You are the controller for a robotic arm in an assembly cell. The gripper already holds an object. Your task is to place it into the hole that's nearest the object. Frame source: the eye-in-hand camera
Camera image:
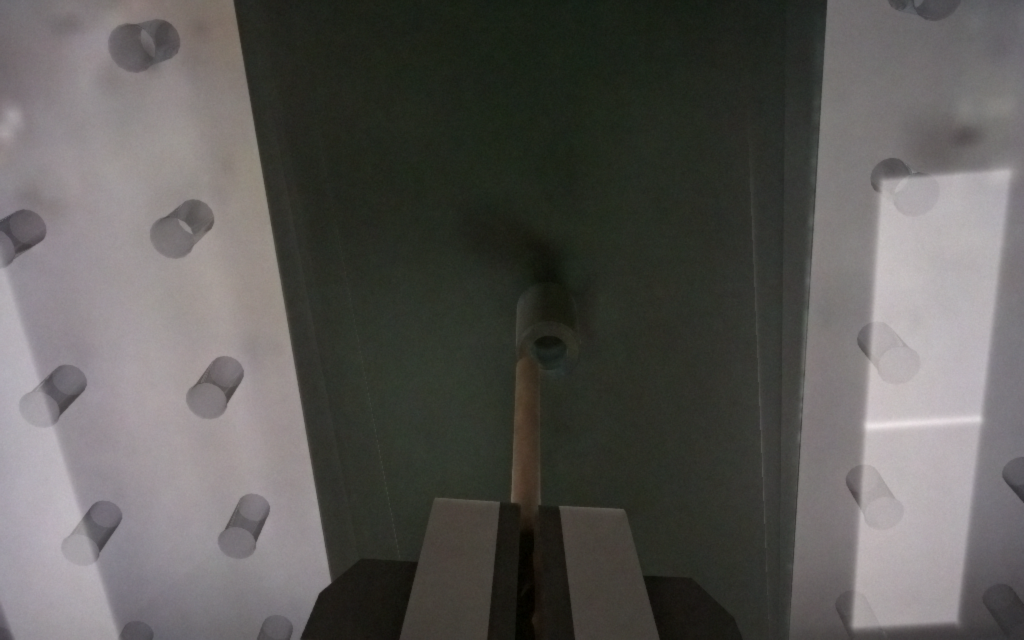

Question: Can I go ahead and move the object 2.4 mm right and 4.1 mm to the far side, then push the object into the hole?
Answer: Not yet. Tilt the object's back end 5° to the near side, pivoting on its leading end. Then make that move, and guide it straight in.
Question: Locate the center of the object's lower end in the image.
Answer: [528, 366]
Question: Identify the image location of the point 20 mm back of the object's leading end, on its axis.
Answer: [526, 481]
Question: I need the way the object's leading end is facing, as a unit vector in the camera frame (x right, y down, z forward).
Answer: [0.02, -0.47, 0.88]
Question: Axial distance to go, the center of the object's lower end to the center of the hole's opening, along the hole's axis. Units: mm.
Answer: 12.1 mm
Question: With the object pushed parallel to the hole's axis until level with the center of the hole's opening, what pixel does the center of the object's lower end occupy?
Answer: [527, 322]
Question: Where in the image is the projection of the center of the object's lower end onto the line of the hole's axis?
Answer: [551, 399]
